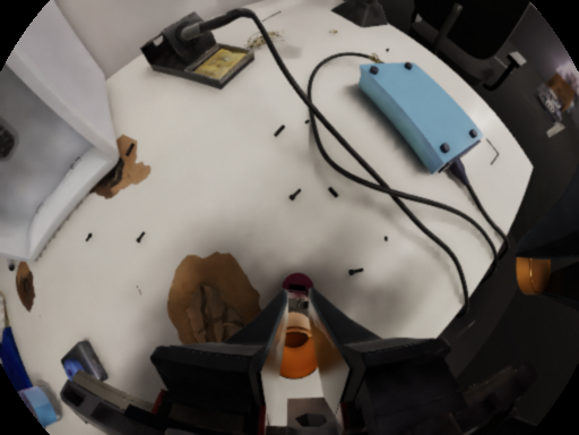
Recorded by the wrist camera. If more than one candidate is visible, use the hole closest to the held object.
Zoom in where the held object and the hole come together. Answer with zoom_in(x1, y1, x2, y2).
zoom_in(240, 220, 360, 340)
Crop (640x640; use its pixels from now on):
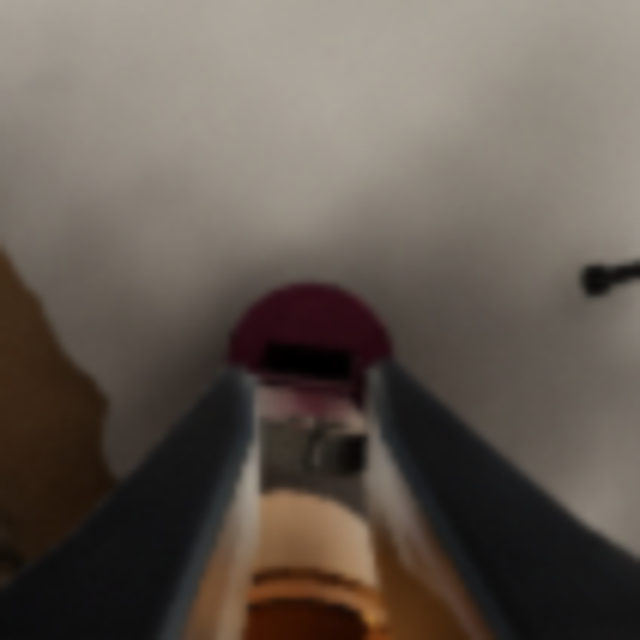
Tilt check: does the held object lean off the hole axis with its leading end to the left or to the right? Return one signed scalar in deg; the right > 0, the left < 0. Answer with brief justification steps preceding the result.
Leading end at (300, 407)
30 mm back along its center line: (310, 438)
If it were straight, that would be at (307, 433)
The difference has a component of 3.0 px to the right
At about 9.42 px/mm, that's 3.0 / 9.42 = 0.3 mm
Its rear end leans asin(0.3 / 30) = 1° that way, so its leading end points to the left
Final answer: -1
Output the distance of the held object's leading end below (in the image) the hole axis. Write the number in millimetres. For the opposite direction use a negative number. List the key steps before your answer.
Leading end at (300, 407), hole at (310, 365)
Gap along the axis ≈ 1.7 mm
Pushed straight in, it lands at (299, 405)
Its miss has a component of 40.0 px toward the bottom of the picture
Scale that way ≈ 7.39 px/mm
Offset = 40.0 / 7.39 = 5.4 mm
Final answer: 5.4
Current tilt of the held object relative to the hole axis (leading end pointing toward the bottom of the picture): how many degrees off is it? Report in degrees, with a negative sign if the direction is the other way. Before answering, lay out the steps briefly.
Leading end at (300, 407)
30 mm back along its center line: (310, 438)
If it were straight, that would be at (307, 433)
The difference has a component of 5.1 px toward the bottom of the picture
At about 9.14 px/mm, that's 5.1 / 9.14 = 0.6 mm
Its rear end leans asin(0.6 / 30) = 1° that way, so its leading end points toward the top of the picture
Final answer: -1
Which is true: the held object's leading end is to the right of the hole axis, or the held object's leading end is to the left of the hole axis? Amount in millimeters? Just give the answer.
1.4 mm left
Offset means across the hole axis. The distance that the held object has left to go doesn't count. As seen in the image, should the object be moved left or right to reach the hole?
Right
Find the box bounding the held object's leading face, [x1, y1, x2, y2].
[251, 383, 348, 429]
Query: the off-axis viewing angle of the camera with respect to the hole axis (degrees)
4
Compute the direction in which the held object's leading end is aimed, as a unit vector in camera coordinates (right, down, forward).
[-0.01, 0.24, 0.97]
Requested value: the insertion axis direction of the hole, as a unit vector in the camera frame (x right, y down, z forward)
[0.00, 0.25, 0.97]
